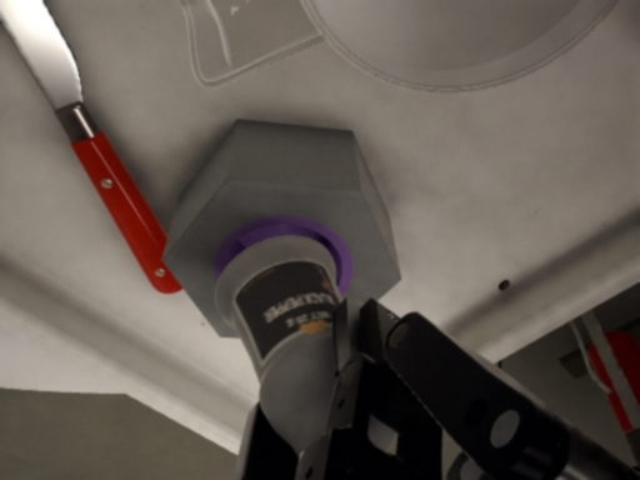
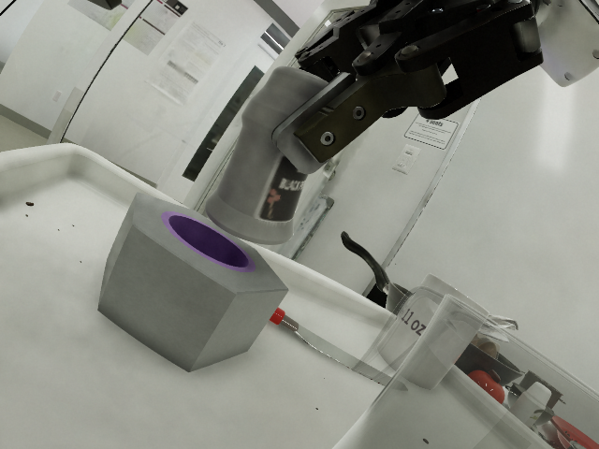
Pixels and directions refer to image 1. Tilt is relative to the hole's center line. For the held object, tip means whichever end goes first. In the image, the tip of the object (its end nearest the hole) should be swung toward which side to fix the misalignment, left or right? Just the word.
right
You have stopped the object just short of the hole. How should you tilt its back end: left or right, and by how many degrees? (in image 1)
Left, 19°
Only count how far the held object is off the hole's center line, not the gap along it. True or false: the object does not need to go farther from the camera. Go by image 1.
False
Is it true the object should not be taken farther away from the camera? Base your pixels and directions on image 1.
No
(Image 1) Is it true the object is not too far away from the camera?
Yes
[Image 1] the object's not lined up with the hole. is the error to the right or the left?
to the left
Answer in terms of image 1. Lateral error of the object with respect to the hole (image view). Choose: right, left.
Left
